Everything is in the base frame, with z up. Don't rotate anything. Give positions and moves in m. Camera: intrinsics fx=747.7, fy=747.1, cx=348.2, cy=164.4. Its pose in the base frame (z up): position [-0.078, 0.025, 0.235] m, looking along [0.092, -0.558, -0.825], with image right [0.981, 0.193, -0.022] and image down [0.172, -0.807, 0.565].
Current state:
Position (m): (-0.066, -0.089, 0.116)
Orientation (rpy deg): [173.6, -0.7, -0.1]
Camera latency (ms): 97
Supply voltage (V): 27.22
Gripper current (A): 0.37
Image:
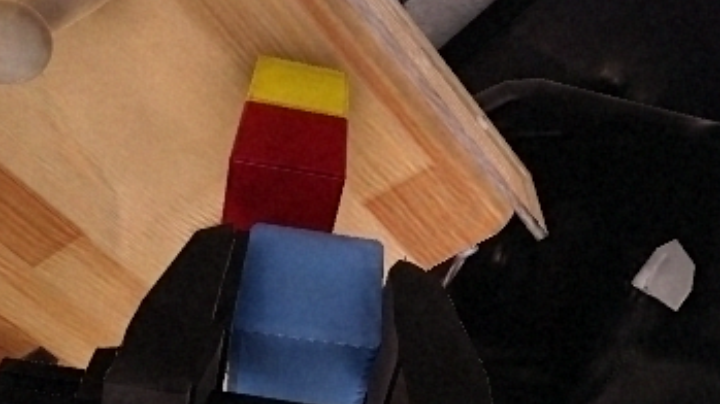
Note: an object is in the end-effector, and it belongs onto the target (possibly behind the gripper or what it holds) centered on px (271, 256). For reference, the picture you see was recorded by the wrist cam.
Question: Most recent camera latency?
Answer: 97 ms
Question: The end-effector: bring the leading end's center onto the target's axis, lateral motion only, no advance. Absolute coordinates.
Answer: (-0.075, -0.106, 0.116)
